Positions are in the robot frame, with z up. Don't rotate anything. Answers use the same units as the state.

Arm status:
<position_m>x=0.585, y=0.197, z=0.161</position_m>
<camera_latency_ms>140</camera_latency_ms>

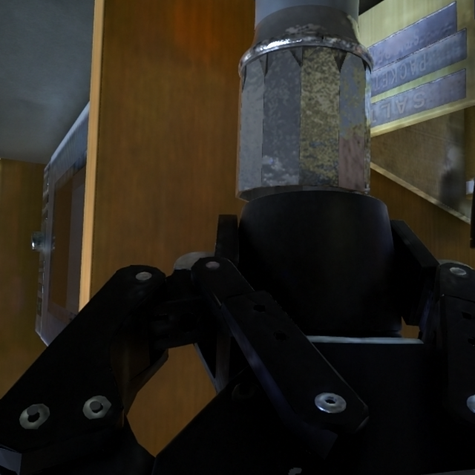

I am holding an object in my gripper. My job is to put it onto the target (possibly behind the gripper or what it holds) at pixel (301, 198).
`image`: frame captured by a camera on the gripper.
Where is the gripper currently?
x=0.585, y=0.197, z=0.161
